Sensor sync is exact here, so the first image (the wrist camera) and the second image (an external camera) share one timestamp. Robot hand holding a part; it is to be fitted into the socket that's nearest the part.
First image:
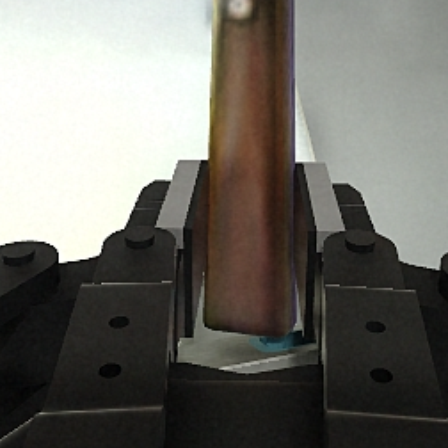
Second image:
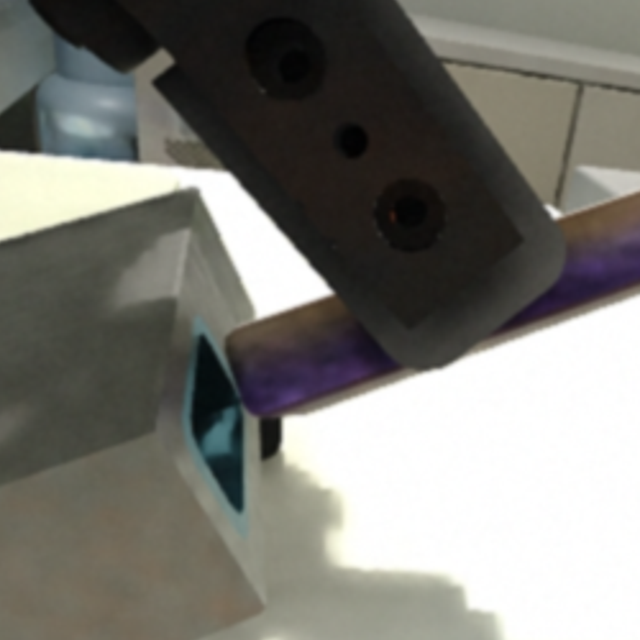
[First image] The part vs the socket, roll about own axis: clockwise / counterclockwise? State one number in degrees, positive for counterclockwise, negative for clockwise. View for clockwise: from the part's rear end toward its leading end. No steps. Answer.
-37
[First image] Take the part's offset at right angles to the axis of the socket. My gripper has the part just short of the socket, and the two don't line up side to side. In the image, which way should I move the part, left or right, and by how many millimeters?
Right, 13.3 mm
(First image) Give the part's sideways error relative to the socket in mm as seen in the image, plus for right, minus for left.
-13.3 mm
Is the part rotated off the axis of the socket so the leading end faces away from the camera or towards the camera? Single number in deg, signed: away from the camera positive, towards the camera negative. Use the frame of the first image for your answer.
+2
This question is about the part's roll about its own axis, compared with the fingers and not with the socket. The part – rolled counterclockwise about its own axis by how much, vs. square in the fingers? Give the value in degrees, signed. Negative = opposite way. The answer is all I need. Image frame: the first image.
-19
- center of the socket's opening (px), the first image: [308, 335]
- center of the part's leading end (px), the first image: [249, 330]
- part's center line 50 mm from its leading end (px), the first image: [252, 113]
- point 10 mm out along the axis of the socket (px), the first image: [303, 291]
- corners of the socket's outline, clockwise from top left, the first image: [256, 338], [340, 322], [362, 333], [272, 350]
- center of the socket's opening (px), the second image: [220, 417]
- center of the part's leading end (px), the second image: [256, 380]
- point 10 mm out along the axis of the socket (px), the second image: [314, 384]
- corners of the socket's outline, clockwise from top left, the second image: [200, 324], [243, 405], [243, 526], [188, 434]
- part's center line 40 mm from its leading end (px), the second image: [560, 273]
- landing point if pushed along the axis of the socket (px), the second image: [237, 386]
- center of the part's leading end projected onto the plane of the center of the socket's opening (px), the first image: [250, 341]
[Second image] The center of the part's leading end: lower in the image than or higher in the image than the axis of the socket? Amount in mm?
higher, 2.6 mm
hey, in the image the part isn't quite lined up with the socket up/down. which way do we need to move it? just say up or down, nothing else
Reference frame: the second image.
down
